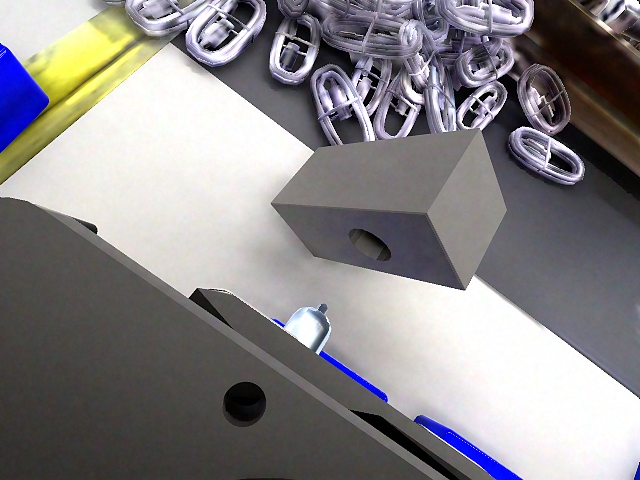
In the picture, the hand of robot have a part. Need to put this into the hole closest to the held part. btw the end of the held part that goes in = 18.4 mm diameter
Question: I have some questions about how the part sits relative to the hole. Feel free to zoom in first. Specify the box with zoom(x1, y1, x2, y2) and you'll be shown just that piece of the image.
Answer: zoom(240, 180, 450, 390)
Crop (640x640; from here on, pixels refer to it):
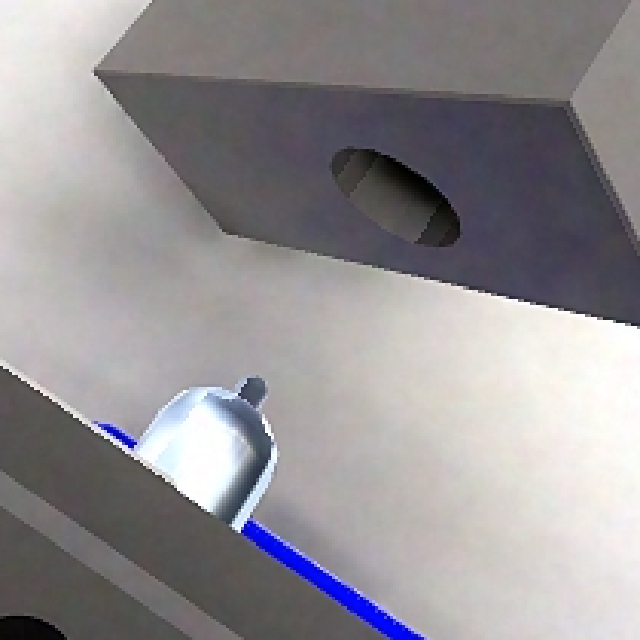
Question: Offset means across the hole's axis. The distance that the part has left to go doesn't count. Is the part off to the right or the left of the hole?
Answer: It's off to the left.
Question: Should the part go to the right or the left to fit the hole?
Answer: It should go to the right.
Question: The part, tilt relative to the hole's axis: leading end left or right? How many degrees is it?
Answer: 1° left
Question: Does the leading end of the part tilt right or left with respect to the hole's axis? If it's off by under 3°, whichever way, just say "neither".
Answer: neither
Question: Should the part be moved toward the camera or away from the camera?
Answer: away from the camera
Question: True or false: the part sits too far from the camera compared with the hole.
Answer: False
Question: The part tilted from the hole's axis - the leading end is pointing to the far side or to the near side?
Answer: Far side
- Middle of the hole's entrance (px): (394, 198)
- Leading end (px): (259, 379)
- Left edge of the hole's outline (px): (331, 157)
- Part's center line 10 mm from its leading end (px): (223, 434)
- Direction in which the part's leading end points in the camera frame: [0.52, -0.69, 0.50]
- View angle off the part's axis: 68°
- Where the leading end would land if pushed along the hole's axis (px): (390, 186)
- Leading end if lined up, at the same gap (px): (265, 389)
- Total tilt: 8°
